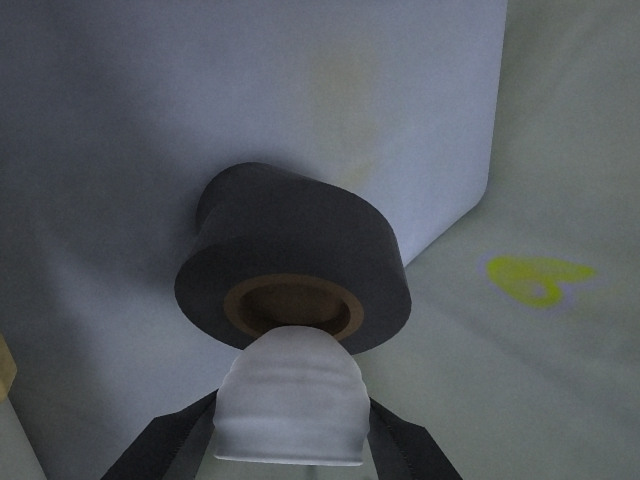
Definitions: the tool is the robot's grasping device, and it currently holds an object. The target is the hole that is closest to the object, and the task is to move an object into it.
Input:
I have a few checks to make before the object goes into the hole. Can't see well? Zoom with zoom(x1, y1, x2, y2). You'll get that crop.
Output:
zoom(180, 220, 440, 480)
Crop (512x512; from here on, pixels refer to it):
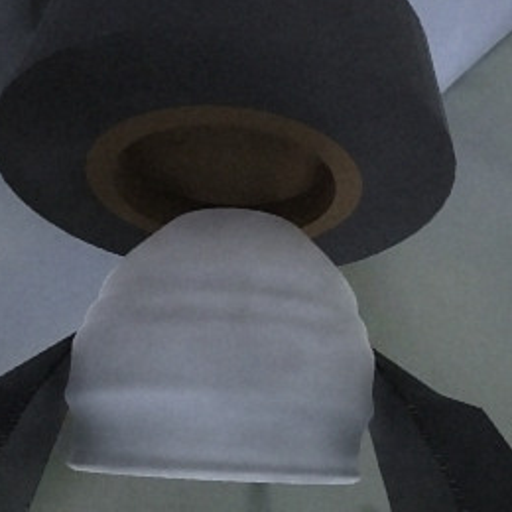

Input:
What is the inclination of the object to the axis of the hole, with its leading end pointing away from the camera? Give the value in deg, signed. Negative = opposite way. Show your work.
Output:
If it were straight, the object would be seen about 65° from end-on
It's seen about 71° from end-on
Its back end leans 71 - 65 = 6° away from the camera, so its leading end points toward the camera
So: -6

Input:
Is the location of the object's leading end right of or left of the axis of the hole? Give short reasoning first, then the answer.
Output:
Leading end at [236, 230], hole at [224, 190]
Gap along the axis ≈ 10.0 mm
Pushed straight in, it lands at [239, 192]
Its miss has a component of 15.0 px right
Scale that way ≈ 3.97 px/mm
Offset = 15.0 / 3.97 = 3.8 mm
So: right

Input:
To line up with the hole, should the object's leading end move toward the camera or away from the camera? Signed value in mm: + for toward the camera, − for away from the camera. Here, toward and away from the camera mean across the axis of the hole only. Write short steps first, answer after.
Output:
Leading end at [236, 230], hole at [224, 190]
Gap along the axis ≈ 10.0 mm
Pushed straight in, it lands at [239, 192]
Its miss has a component of 1.5 px away from the camera
Scale that way ≈ 1.99 px/mm
Offset = 1.5 / 1.99 = 0.8 mm
So: 0.8

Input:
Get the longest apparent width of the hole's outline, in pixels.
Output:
224

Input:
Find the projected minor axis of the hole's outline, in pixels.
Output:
114

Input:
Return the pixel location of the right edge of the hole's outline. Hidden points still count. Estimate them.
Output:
[334, 199]

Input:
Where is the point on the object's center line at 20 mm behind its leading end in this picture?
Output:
[228, 324]

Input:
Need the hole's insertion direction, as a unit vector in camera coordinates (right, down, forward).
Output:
[0.03, -0.70, 0.71]

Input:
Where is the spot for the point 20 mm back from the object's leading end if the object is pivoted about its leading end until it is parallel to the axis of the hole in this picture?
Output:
[227, 321]
